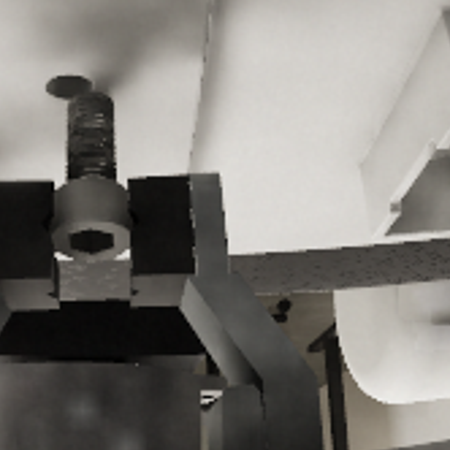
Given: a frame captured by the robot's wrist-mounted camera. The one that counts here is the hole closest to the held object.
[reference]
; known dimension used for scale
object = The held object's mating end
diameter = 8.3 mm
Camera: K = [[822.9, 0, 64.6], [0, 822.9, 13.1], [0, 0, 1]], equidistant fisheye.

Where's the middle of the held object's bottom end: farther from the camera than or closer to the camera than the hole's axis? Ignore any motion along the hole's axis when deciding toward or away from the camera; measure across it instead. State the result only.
farther

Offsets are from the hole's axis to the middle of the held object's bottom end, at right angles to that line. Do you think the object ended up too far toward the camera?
No

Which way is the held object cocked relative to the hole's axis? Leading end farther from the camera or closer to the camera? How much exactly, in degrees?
farther, 12.2 degrees

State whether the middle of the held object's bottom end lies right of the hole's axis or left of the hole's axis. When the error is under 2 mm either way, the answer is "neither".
right

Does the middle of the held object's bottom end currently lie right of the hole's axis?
yes

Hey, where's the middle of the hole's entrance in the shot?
(69, 87)

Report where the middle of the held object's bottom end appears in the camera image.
(90, 104)

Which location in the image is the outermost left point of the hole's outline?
(45, 87)

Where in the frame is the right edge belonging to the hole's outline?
(93, 87)

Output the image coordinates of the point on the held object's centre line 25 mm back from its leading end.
(91, 224)

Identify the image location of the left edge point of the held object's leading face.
(66, 104)

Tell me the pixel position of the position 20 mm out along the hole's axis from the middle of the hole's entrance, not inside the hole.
(68, 193)

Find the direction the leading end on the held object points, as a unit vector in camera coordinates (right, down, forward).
[0.01, -0.67, 0.74]

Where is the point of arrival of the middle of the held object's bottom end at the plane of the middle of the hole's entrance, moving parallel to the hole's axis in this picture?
(90, 93)

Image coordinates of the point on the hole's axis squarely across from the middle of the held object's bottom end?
(69, 99)
